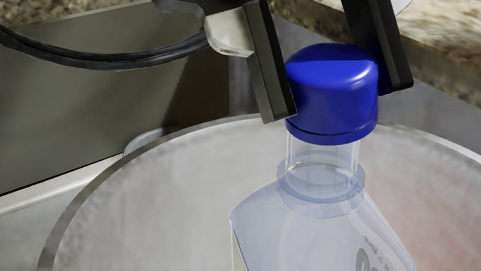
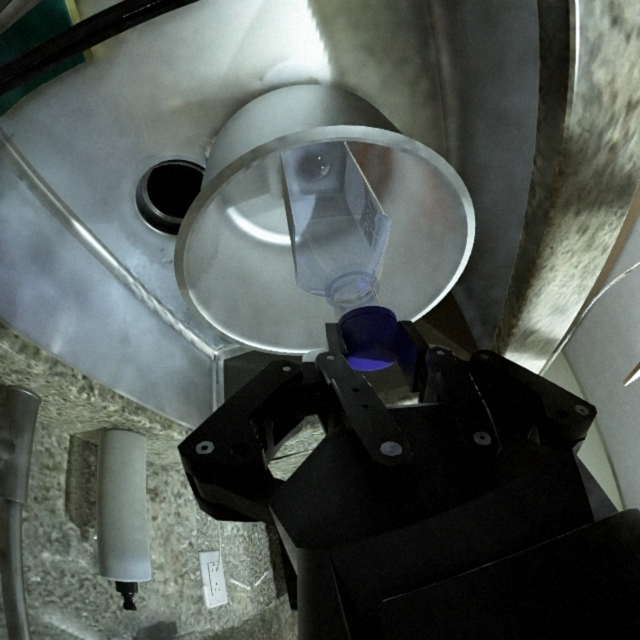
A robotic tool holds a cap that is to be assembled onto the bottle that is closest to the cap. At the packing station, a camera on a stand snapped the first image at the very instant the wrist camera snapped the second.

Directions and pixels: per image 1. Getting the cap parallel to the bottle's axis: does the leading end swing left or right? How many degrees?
left, 5°

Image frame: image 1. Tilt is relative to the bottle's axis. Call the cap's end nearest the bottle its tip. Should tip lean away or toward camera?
toward

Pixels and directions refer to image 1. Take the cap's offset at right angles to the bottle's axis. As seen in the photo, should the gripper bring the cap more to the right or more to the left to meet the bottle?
It should bring it more to the left.

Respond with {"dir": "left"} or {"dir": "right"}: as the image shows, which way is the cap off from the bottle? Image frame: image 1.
{"dir": "right"}

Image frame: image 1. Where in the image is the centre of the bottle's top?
[323, 126]

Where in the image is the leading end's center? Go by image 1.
[330, 117]

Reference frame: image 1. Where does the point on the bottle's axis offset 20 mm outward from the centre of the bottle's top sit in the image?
[327, 73]

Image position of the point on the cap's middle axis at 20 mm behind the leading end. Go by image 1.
[328, 66]

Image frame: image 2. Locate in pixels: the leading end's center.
[367, 323]

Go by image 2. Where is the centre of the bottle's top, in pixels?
[361, 320]

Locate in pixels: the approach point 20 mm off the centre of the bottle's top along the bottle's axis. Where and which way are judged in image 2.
[370, 352]

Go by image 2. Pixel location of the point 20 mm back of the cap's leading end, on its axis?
[371, 356]

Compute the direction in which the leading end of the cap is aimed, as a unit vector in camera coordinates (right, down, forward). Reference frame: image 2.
[-0.05, -0.83, 0.55]

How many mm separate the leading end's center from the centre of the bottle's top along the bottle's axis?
2.7 mm

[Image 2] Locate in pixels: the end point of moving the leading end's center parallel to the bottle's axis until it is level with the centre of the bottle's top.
[365, 319]

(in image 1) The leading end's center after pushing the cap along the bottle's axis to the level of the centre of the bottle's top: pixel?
[330, 124]
